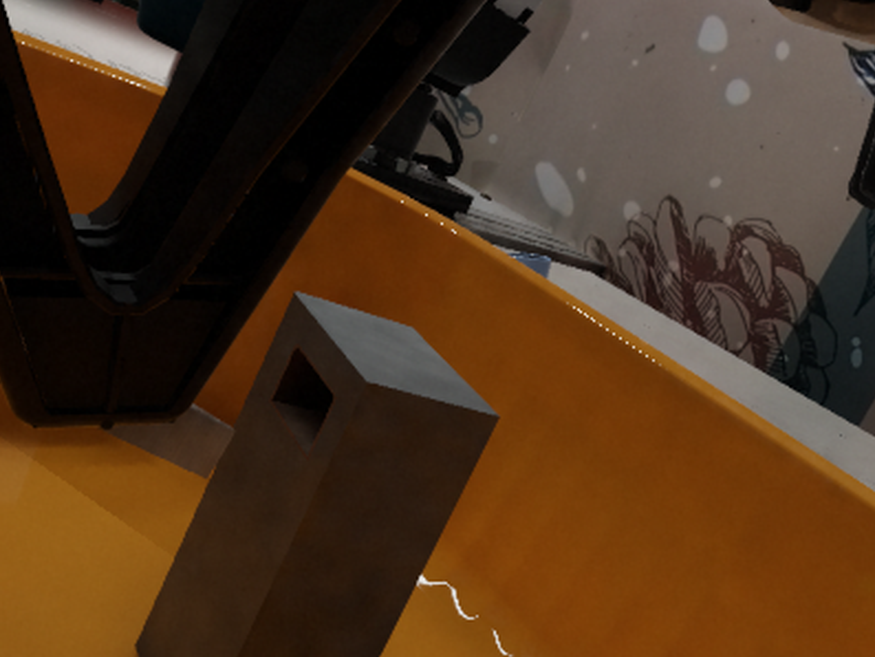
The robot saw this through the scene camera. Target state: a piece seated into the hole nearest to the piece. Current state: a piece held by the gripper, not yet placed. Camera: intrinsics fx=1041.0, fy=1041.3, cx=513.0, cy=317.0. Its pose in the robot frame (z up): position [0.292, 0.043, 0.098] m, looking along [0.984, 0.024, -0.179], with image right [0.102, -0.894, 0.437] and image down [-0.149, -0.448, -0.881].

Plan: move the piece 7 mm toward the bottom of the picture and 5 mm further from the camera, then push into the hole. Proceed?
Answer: Not yet. That move goes the wrong way. Swing the piece's back end 13 deg toward the bottom of the picture and 8 deg further from the camera, pivoting on its leading end. Twist it 15 deg clockwise, as seen from its back end. Shift the piece 7 mm toward the top of the picture and 5 mm further from the camera. Then slide it straight in.

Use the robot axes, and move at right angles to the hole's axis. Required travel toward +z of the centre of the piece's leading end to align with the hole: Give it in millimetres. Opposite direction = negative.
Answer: 5

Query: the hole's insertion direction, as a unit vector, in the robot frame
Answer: [0.62, -0.79, 0.00]

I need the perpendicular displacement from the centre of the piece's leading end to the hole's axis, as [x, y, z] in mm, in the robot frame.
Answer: [6.1, 4.8, 4.6]

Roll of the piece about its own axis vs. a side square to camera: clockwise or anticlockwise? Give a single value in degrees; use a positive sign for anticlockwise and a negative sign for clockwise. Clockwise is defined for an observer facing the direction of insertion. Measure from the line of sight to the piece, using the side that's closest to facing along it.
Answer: -4

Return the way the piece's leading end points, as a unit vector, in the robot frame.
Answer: [0.62, -0.74, -0.26]

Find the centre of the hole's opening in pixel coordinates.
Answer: [301, 398]

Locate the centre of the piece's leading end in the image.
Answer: [198, 438]

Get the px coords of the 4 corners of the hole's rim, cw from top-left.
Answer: [296, 345], [334, 396], [307, 456], [271, 400]

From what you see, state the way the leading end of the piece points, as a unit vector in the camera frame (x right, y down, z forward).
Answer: [0.61, 0.47, 0.64]

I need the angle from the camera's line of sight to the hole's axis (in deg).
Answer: 64 deg

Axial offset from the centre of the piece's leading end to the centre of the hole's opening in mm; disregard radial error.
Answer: 14 mm

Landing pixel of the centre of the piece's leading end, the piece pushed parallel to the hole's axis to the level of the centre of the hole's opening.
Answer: [306, 460]

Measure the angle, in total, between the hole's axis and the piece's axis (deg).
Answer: 15 deg
